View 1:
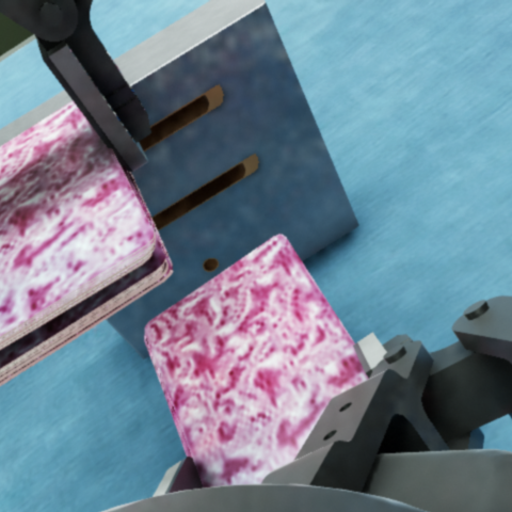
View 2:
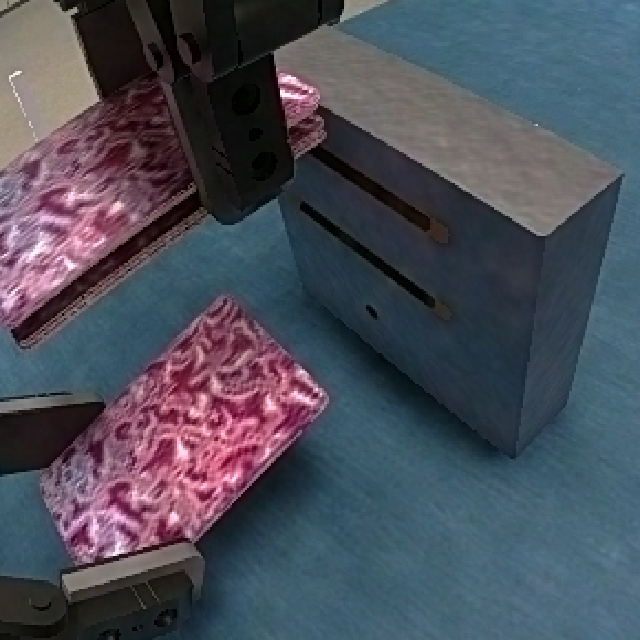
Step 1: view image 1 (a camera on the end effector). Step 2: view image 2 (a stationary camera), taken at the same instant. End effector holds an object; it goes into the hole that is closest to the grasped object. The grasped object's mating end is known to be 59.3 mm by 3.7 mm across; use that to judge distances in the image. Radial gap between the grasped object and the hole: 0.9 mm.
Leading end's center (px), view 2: [273, 339]
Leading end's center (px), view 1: [211, 282]
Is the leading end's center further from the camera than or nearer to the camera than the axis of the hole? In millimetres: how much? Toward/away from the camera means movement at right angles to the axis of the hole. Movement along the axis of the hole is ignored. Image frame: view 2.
8 mm further
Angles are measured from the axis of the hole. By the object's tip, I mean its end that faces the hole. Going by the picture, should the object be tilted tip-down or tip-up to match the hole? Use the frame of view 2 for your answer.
tip-down
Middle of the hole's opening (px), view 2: [360, 249]
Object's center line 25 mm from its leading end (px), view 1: [237, 336]
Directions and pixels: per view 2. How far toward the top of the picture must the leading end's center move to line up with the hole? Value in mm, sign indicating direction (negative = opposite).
5
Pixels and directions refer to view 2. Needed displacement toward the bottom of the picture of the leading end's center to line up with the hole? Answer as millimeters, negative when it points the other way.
-5
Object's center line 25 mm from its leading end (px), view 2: [210, 400]
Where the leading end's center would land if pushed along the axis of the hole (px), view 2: [362, 271]
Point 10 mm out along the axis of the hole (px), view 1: [181, 225]
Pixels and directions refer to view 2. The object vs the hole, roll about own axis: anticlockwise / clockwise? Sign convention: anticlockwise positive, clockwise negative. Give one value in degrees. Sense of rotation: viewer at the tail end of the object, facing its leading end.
5
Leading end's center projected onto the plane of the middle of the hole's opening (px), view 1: [185, 232]
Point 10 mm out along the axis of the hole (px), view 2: [334, 269]
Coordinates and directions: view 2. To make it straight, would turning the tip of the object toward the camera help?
No
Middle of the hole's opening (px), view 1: [174, 212]
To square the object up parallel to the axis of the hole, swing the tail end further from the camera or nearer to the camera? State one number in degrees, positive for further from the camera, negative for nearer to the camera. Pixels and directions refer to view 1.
-10
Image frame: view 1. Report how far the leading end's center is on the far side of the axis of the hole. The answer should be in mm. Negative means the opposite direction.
10
